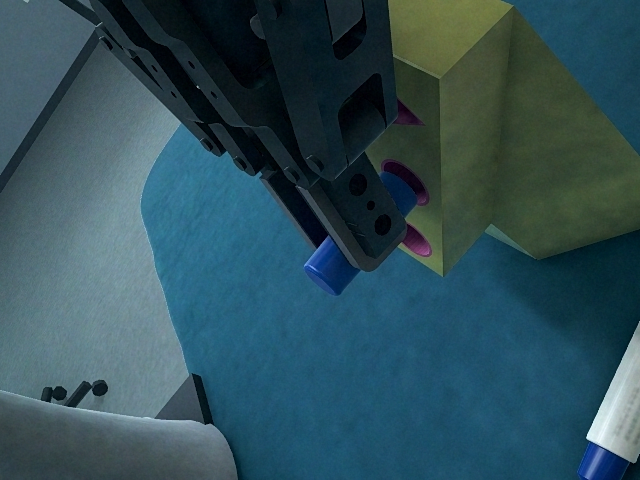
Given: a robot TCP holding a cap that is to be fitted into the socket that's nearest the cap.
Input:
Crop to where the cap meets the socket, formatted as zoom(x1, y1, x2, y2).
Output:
zoom(260, 140, 450, 330)
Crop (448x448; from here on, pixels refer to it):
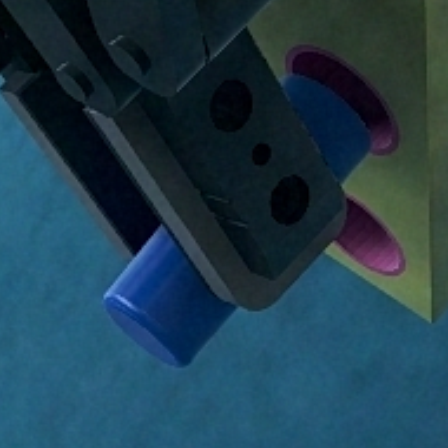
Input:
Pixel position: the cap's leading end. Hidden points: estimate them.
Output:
(325, 114)
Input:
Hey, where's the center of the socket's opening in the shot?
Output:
(341, 101)
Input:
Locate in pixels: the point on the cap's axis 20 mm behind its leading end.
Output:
(241, 215)
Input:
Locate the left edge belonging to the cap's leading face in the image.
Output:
(280, 76)
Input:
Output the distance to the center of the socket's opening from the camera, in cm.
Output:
22.0 cm
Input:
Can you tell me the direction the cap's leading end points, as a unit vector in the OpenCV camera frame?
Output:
[0.63, -0.74, 0.24]
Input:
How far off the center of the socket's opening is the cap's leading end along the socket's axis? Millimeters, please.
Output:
3.3 mm
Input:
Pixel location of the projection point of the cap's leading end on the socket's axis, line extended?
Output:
(326, 116)
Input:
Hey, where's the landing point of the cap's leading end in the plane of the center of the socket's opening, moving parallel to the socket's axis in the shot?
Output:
(339, 99)
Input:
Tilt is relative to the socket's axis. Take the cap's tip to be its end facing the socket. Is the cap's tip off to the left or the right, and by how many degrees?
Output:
The left, 4°
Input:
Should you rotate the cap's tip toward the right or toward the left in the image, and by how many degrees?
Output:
Toward the right, 4°
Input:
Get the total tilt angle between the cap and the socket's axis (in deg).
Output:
5
